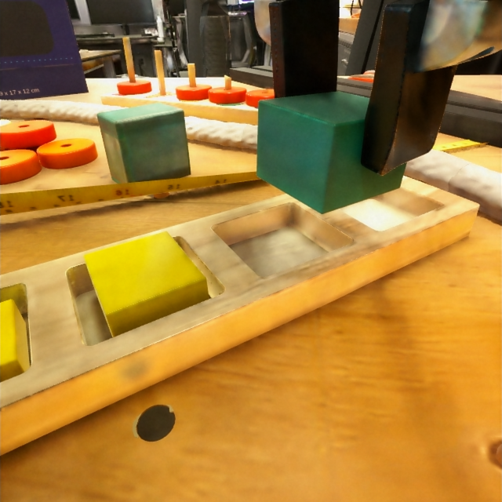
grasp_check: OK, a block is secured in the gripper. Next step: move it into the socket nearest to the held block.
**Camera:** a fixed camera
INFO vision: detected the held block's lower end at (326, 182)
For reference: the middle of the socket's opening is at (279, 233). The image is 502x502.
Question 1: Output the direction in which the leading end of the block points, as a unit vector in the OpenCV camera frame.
[-0.02, 0.83, 0.56]

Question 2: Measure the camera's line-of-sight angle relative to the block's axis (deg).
68 degrees

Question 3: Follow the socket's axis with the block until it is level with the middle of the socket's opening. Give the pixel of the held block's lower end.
(320, 236)

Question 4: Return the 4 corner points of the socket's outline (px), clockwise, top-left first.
(208, 226), (292, 201), (357, 241), (261, 279)

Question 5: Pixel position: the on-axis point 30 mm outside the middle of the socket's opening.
(281, 152)

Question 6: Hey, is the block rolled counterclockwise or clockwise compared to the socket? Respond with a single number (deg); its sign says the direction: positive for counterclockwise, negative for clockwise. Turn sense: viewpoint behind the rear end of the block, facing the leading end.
3

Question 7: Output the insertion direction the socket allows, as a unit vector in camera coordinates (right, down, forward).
[0.02, 0.83, 0.56]
